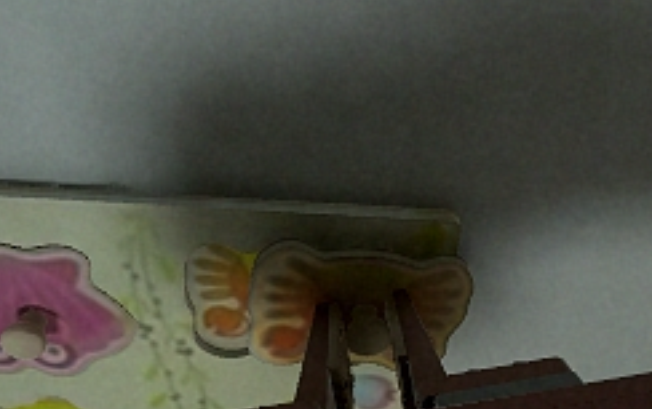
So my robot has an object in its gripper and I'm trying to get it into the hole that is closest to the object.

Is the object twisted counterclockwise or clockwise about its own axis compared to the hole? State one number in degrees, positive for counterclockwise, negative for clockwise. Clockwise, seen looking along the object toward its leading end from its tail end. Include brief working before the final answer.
Across its leading end, its midline runs from [246, 297] to [459, 315]
Matched to the hole, that would run from [246, 305] to [462, 307]
So it's rolled about 6° clockwise
=> -6
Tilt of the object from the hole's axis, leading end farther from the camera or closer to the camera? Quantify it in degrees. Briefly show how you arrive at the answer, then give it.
Leading end at [356, 306]
10 mm back along its center line: [359, 333]
If it were straight, that would be at [356, 333]
The difference has a component of 0.4 px farther from the camera
At about 2.68 px/mm, that's 0.4 / 2.68 = 0.1 mm
Its tail end leans asin(0.1 / 10) = 1° that way, so its leading end points closer to the camera
=> 1° closer
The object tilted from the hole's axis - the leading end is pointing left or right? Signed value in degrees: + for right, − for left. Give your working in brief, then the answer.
Leading end at [356, 306]
10 mm back along its center line: [359, 333]
If it were straight, that would be at [356, 333]
The difference has a component of 3.6 px right
At about 3.81 px/mm, that's 3.6 / 3.81 = 0.9 mm
Its tail end leans asin(0.9 / 10) = 5° that way, so its leading end points left
=> -5
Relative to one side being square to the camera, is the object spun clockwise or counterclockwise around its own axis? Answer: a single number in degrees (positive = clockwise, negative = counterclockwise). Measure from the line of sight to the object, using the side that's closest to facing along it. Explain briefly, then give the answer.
Across its leading end, its midline runs from [246, 297] to [459, 315]
Square to the camera, that would run from [248, 321] to [464, 291]
So it's rolled about 17° clockwise
=> 17
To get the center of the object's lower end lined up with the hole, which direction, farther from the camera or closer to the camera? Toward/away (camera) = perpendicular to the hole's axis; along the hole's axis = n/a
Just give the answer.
farther
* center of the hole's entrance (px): [289, 309]
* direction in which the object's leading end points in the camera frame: [-0.08, -0.61, 0.79]
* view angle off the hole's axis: 45°
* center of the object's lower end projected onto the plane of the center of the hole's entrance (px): [356, 292]
